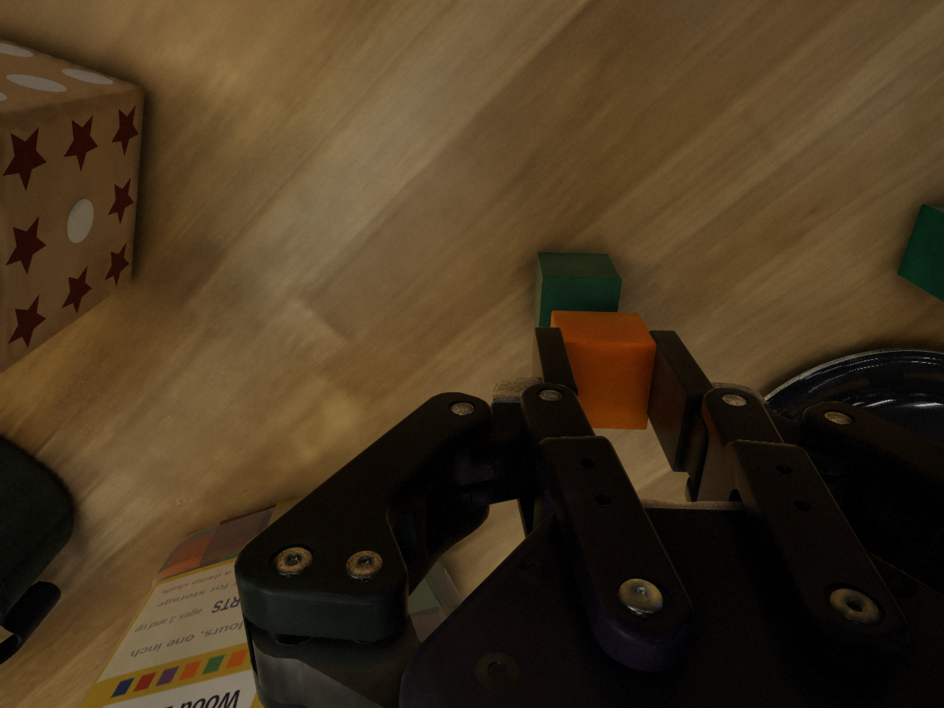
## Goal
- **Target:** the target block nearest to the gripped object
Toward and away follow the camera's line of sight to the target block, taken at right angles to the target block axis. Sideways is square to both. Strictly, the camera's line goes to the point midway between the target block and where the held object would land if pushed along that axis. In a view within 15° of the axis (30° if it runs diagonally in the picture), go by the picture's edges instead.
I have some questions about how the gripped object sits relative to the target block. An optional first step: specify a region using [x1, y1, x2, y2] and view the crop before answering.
[480, 210, 710, 440]
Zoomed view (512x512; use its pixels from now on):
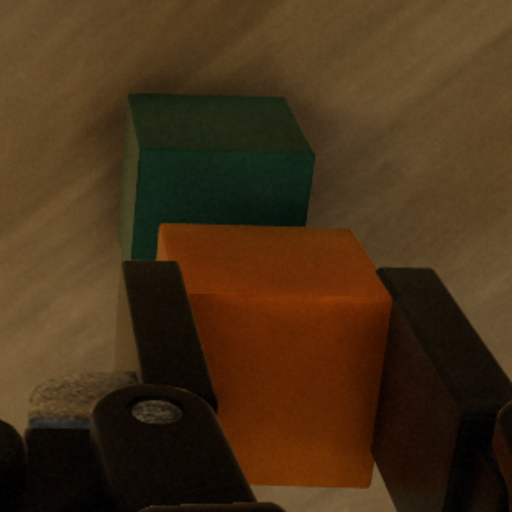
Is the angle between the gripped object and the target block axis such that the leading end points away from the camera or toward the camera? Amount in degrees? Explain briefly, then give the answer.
Leading end at [246, 312]
20 mm back along its center line: [270, 375]
If it were straight, that would be at [269, 386]
The difference has a component of 10.8 px toward the camera
At about 6.75 px/mm, that's 10.8 / 6.75 = 1.6 mm
Its rear end leans asin(1.6 / 20) = 5° that way, so its leading end points away from the camera
Answer: 5 deg away
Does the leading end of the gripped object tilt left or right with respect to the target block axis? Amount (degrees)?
1 deg left
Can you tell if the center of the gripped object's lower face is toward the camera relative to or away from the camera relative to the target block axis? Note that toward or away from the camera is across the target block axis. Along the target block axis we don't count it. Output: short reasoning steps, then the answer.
Leading end at [246, 312], target block at [219, 231]
Gap along the axis ≈ 16.4 mm
Pushed straight on, it lands at [230, 261]
Its miss has a component of 31.9 px away from the camera
Scale that way ≈ 6.01 px/mm
Offset = 31.9 / 6.01 = 5.3 mm
Answer: Away
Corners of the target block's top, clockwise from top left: [139, 148], [317, 152], [295, 310], [126, 306]
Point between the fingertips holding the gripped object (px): [269, 333]
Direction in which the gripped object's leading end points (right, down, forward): [0.03, -0.40, 0.92]
